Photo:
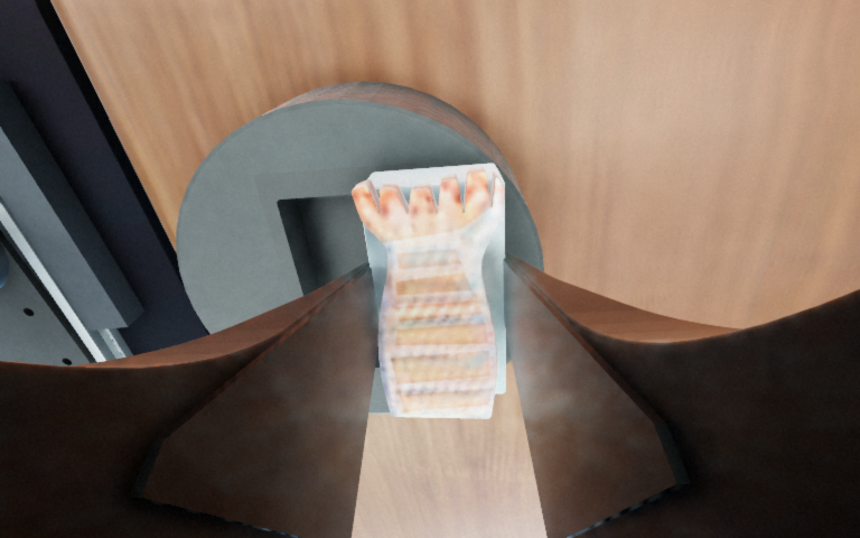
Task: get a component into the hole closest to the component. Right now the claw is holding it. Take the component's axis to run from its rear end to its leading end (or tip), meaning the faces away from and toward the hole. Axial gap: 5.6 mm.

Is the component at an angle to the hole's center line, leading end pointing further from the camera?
Yes

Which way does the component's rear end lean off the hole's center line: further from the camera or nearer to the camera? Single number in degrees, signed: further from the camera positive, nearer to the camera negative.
-6

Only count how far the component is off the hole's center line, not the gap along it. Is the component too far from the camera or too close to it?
Too close to the camera, by 18 mm.

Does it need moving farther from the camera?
Yes.

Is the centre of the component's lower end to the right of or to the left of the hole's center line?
Right

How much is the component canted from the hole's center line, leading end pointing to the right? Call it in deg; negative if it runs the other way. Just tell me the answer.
1
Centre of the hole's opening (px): (360, 292)
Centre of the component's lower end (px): (440, 270)
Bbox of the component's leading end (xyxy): [371, 161, 498, 357]
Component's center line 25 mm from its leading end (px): (439, 309)
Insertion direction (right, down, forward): [0.03, -0.51, 0.86]
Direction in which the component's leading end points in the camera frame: [0.04, -0.42, 0.91]
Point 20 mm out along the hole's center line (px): (349, 327)
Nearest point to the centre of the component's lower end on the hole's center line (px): (357, 301)
